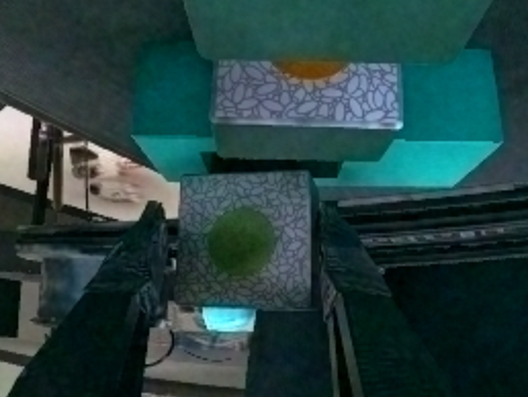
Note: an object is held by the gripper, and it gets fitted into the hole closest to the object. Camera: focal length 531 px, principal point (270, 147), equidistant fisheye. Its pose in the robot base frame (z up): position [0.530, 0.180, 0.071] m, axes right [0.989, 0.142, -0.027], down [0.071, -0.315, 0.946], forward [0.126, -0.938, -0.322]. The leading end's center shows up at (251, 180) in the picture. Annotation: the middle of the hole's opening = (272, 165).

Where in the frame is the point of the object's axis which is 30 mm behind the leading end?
(249, 284)
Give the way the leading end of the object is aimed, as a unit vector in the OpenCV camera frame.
[0.02, -0.95, 0.31]
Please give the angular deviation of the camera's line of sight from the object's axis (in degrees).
76°
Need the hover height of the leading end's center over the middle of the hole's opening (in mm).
3.6 mm
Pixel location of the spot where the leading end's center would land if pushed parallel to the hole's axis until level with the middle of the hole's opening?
(252, 169)
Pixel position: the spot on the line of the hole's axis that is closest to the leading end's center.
(272, 177)
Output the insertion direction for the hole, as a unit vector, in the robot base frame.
[0.00, 0.00, -1.00]
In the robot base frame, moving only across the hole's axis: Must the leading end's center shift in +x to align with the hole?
yes
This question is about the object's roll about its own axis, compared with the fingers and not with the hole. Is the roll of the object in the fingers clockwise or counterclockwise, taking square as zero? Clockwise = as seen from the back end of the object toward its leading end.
counterclockwise
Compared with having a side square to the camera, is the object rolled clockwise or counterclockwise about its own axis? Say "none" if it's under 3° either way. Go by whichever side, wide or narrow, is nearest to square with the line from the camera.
counterclockwise
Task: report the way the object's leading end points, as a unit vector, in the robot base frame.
[-0.01, 0.01, -1.00]
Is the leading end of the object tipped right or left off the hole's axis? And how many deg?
0°
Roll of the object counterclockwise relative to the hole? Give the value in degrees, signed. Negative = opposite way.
11
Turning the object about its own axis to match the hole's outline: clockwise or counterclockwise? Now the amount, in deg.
clockwise, 11°
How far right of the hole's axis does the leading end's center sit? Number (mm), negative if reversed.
-5.9
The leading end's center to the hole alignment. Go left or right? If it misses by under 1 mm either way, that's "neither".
right
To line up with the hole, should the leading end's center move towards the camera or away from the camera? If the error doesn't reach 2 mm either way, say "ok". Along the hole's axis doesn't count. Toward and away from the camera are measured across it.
towards
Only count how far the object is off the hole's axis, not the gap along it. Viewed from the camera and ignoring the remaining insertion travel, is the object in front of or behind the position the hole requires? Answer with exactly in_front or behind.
behind
